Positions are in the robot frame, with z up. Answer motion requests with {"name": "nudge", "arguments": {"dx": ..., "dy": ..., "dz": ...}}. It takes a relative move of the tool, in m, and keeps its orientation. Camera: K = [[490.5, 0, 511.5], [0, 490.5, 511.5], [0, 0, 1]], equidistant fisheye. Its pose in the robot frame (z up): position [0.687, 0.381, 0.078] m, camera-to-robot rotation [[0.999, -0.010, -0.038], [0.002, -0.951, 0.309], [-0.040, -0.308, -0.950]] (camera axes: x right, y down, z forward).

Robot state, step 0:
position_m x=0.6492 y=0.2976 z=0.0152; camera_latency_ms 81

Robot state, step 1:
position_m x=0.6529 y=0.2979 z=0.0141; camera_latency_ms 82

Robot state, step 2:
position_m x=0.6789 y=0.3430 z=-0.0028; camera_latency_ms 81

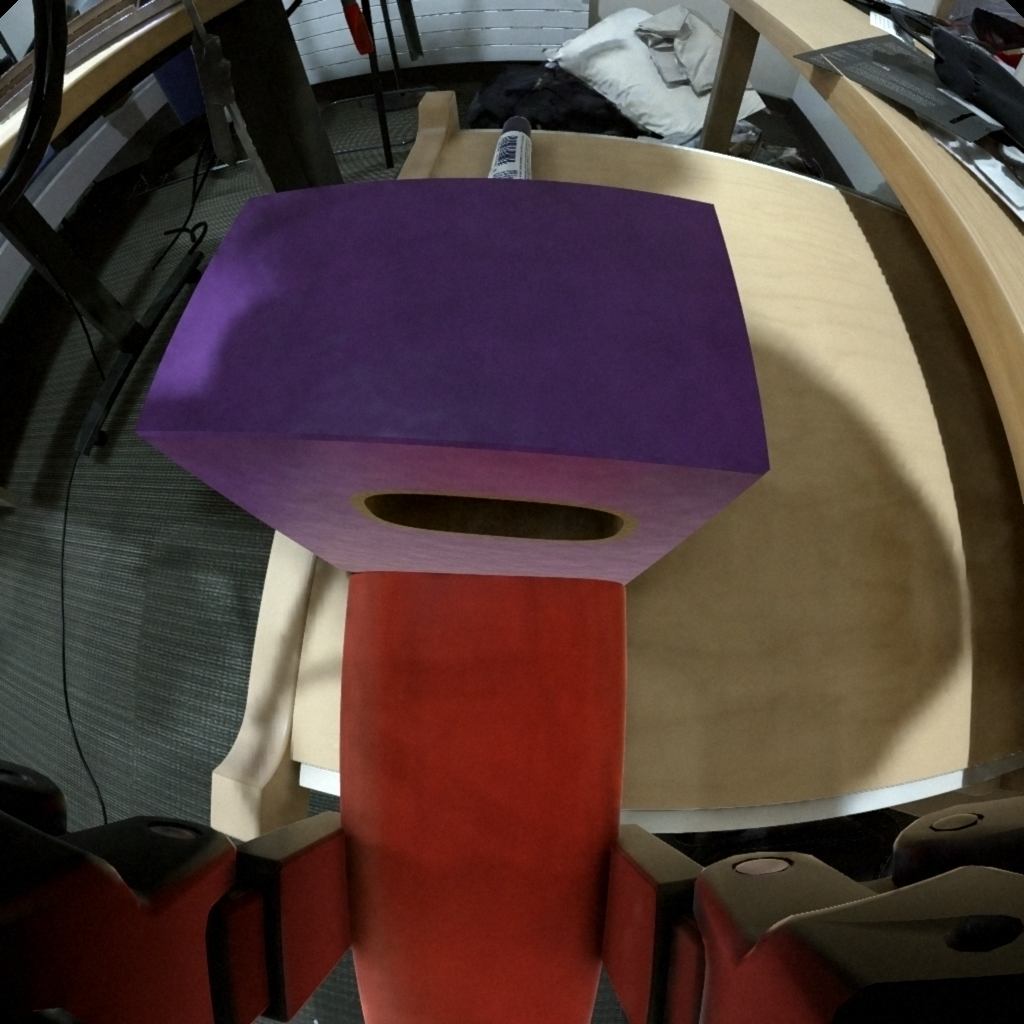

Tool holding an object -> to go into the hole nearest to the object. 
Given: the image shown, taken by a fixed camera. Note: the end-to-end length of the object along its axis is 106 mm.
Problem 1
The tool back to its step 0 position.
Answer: {"name": "nudge", "arguments": {"dx": -0.0297, "dy": -0.0454, "dz": 0.0180}}
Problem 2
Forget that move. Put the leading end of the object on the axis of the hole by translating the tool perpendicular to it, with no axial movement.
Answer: {"name": "nudge", "arguments": {"dx": -0.0004, "dy": 0.0000, "dz": -0.0043}}
